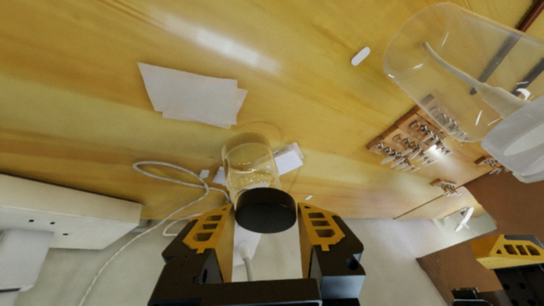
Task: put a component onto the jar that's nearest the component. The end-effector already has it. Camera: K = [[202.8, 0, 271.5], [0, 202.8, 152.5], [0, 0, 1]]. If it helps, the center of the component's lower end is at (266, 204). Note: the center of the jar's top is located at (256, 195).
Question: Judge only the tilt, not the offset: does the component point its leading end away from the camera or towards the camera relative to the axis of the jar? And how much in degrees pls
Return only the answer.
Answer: away, 9°

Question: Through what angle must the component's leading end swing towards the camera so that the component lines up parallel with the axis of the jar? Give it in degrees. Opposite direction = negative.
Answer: 9

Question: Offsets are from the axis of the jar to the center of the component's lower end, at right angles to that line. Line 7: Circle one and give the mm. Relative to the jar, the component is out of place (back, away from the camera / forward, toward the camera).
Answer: Forward, toward the camera, 3.3 mm

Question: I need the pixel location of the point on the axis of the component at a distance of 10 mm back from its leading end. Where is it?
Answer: (265, 215)

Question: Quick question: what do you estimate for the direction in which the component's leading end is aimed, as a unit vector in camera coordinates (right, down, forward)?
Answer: [0.02, -0.70, 0.72]

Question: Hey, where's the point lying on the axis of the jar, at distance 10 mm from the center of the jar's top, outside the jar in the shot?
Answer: (259, 206)

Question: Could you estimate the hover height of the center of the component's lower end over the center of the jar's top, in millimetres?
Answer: 11.6 mm

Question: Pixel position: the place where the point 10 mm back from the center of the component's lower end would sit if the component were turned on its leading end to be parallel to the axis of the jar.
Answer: (269, 215)

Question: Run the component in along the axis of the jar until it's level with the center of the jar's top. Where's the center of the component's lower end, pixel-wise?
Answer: (263, 192)

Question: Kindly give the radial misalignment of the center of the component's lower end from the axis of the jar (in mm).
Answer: 6.7 mm
